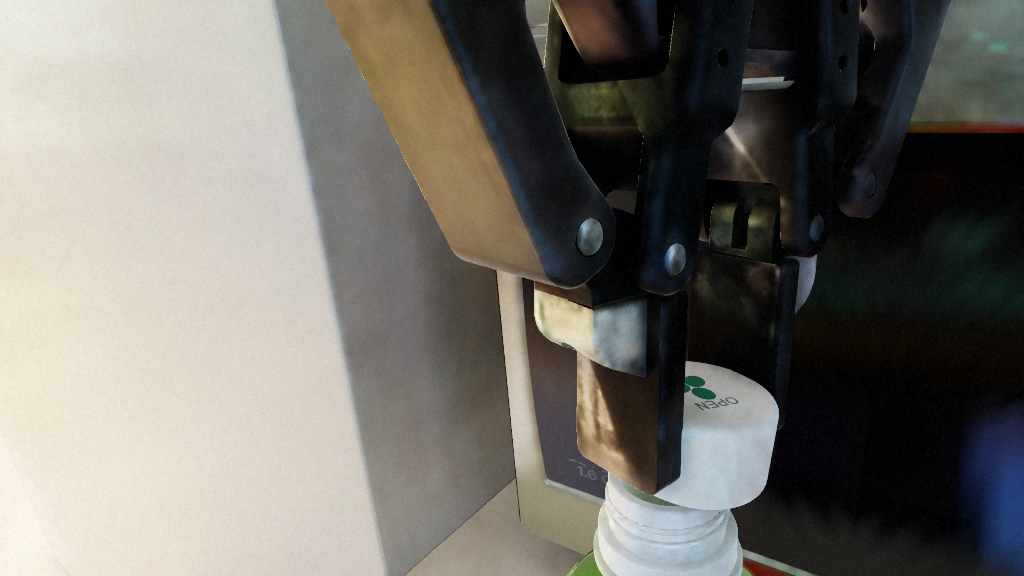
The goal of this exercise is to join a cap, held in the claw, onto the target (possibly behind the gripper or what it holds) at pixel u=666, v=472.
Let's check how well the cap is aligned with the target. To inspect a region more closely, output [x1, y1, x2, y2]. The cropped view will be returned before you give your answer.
[530, 226, 880, 576]
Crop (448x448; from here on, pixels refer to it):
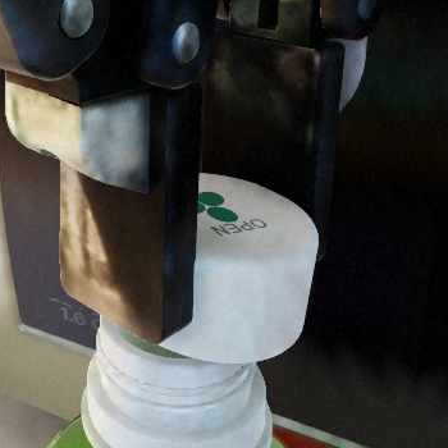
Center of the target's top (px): (174, 315)
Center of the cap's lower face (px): (204, 306)
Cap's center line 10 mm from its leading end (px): (212, 253)
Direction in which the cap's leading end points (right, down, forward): [-0.03, 0.94, 0.34]
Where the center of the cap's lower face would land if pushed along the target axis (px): (203, 323)

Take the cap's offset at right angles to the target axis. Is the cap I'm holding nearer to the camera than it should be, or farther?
It's nearer than it should be.

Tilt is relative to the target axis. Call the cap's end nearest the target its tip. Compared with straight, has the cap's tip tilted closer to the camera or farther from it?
Closer to the camera.

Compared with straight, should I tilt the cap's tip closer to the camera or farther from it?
Farther from the camera.

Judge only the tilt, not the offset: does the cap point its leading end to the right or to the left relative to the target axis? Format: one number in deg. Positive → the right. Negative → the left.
-6

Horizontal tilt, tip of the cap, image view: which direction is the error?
Left
